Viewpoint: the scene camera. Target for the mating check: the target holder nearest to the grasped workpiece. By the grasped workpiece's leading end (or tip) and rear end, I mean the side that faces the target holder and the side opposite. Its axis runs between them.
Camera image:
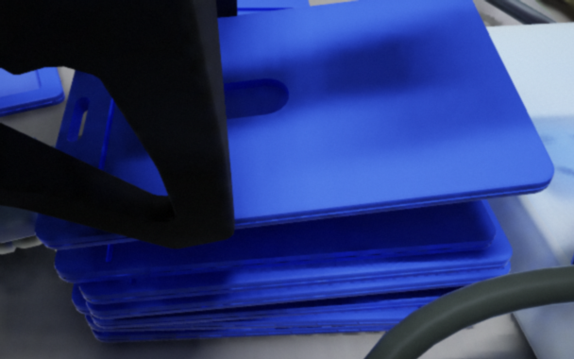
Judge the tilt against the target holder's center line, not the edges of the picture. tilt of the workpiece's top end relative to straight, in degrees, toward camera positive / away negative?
+8°
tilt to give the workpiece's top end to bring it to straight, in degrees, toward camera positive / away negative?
-8°
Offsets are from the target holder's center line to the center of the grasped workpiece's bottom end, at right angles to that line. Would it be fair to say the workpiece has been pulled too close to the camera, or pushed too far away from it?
pulled
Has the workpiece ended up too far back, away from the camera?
No
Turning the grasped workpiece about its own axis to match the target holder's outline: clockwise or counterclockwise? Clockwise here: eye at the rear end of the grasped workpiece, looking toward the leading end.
Counterclockwise
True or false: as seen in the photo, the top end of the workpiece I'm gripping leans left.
True
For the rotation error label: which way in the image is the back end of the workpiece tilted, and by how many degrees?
Left, 8°
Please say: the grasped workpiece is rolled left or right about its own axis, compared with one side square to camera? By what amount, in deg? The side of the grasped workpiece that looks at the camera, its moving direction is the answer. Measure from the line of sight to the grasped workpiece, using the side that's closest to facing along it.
Left, 2 deg
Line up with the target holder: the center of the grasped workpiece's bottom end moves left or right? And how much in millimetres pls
Left, 1.9 mm
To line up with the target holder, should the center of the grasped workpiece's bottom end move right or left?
Left
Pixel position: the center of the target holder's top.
x=275, y=157
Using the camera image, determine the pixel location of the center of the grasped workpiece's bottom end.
x=284, y=106
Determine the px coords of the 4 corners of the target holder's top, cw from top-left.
x=92, y=91, x=422, y=81, x=504, y=240, x=47, y=277
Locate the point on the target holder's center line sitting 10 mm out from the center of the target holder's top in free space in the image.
x=276, y=131
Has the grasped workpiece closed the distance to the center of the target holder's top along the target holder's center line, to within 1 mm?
No
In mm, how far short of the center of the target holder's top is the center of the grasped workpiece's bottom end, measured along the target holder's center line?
21.4 mm
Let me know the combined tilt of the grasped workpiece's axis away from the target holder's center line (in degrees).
11 deg
